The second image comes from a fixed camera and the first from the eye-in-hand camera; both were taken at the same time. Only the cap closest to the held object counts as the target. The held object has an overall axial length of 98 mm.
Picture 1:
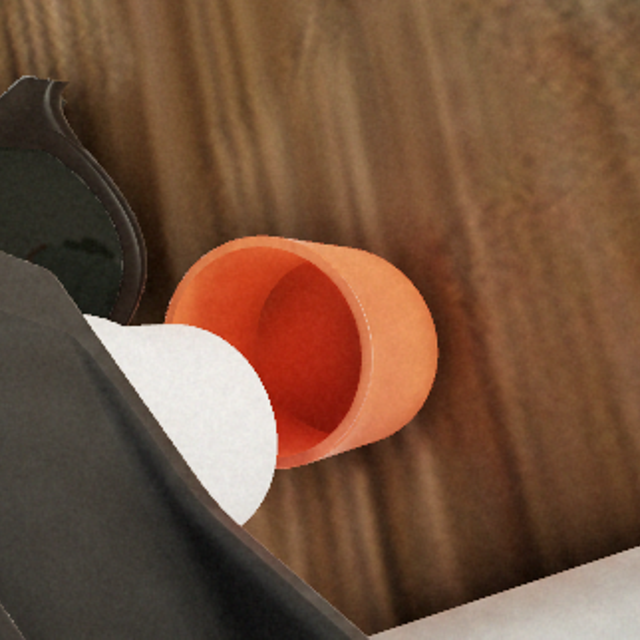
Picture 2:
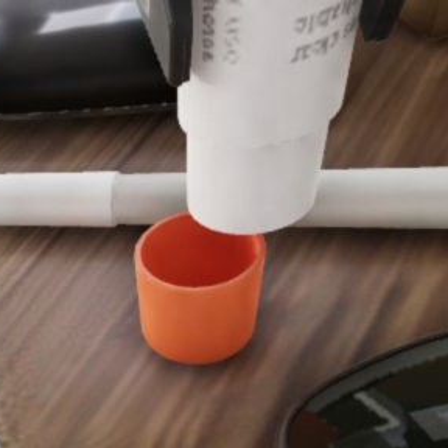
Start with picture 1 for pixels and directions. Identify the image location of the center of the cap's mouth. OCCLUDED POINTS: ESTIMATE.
(259, 350)
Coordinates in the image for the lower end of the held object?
(177, 431)
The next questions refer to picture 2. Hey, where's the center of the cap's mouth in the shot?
(197, 248)
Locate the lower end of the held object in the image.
(249, 197)
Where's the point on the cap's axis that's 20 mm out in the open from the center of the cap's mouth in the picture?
(199, 167)
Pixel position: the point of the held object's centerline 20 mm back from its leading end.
(256, 102)
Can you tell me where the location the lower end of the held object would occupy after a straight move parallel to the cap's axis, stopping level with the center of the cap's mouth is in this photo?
(245, 233)
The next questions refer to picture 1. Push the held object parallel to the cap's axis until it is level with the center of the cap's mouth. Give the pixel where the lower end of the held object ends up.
(217, 423)
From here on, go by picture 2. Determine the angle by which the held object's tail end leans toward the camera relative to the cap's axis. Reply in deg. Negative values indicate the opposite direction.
-1
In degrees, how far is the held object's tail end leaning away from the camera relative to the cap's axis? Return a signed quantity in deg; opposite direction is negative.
1
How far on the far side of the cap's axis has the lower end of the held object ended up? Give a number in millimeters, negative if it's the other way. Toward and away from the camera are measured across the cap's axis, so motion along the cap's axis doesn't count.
4
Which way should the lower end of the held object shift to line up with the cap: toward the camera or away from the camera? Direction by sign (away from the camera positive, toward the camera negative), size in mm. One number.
-4
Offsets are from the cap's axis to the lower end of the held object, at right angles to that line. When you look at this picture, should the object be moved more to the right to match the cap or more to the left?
left
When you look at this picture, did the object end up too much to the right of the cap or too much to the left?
right
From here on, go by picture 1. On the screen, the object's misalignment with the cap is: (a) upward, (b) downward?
(b) downward
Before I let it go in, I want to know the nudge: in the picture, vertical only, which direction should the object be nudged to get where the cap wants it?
Up
